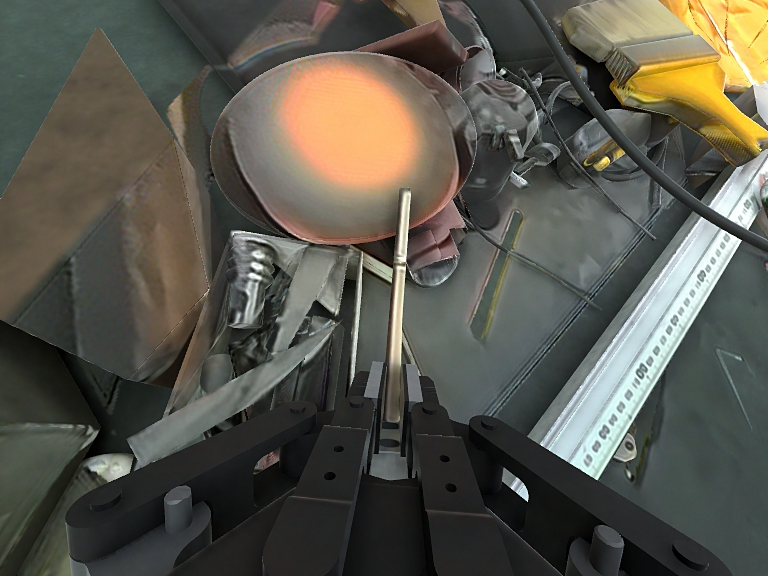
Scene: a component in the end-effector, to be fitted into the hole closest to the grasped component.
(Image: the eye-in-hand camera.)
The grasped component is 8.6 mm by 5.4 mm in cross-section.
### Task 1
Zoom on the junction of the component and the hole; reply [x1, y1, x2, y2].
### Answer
[340, 340, 440, 440]
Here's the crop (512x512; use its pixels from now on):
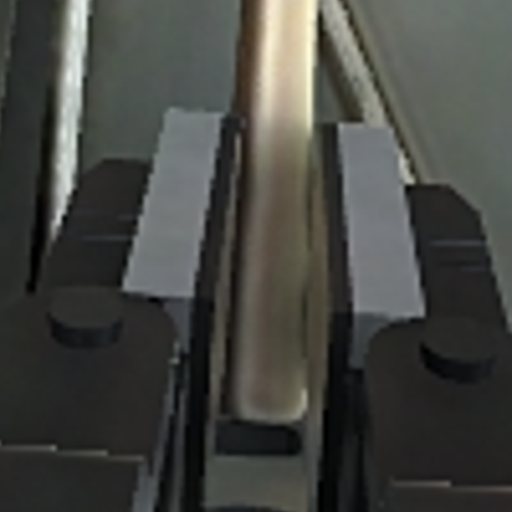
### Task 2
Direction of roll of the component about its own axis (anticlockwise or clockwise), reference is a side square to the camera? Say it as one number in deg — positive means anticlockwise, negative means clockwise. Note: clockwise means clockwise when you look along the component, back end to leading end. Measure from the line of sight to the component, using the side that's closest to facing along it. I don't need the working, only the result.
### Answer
-7
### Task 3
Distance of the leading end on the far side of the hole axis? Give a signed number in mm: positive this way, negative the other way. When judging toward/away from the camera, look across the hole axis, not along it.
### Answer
-1.8
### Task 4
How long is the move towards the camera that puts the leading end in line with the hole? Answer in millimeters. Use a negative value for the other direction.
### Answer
-1.8
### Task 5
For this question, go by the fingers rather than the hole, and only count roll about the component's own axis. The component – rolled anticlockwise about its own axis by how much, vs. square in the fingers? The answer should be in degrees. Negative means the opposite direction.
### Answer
-7
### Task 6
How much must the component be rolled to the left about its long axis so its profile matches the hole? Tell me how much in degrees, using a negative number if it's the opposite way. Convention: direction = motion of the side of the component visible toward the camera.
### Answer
-12
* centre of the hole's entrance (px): (236, 439)
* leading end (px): (256, 416)
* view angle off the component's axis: 78 degrees
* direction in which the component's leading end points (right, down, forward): [-0.07, 0.98, -0.17]
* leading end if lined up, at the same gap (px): (238, 408)
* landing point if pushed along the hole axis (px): (254, 447)
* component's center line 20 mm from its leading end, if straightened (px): (270, 189)
